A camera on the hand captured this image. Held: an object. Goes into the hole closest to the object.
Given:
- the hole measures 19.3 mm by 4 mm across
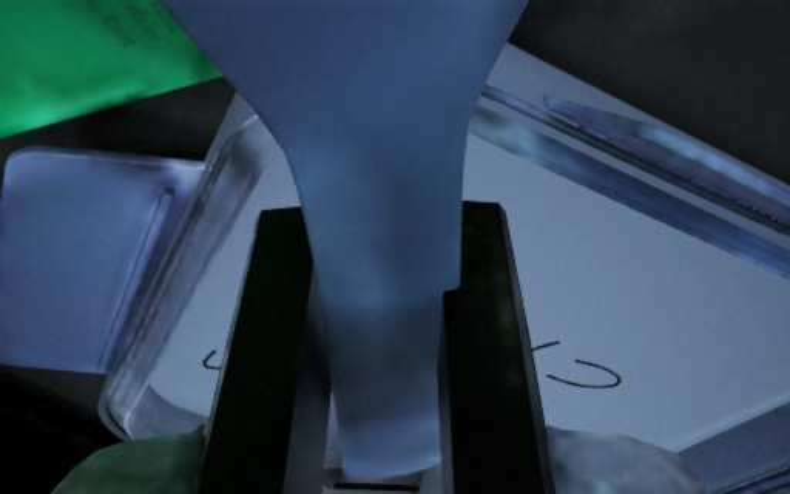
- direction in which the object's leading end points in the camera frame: [0.02, 0.47, 0.88]
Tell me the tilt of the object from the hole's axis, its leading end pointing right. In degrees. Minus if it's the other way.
0
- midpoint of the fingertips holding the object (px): [382, 269]
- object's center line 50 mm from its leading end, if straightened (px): [391, 416]
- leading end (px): [396, 469]
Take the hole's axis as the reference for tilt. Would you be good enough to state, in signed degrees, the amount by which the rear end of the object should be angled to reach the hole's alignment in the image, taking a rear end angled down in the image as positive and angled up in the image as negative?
+5°
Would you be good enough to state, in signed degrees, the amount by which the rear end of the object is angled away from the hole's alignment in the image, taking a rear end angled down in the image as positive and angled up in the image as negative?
-5°
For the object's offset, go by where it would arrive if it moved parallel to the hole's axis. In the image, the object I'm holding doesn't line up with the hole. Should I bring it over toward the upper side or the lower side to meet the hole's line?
lower
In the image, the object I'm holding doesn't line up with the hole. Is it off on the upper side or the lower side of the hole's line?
upper
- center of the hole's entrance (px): [372, 479]
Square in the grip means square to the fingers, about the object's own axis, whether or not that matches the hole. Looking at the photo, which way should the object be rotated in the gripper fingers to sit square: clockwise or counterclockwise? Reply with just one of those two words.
clockwise
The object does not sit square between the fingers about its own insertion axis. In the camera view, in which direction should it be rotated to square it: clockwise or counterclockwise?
Clockwise
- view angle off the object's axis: 12°
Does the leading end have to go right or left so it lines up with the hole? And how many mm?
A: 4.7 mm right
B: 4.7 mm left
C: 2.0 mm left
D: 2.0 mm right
B
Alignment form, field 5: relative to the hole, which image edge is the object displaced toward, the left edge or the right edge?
Right edge
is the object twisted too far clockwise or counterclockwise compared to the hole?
counterclockwise
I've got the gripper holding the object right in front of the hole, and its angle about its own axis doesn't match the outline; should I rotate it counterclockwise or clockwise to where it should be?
Rotate it 12° clockwise.
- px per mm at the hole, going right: 5.2
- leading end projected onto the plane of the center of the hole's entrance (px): [396, 474]
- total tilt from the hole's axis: 5°
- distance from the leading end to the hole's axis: 4.8 mm
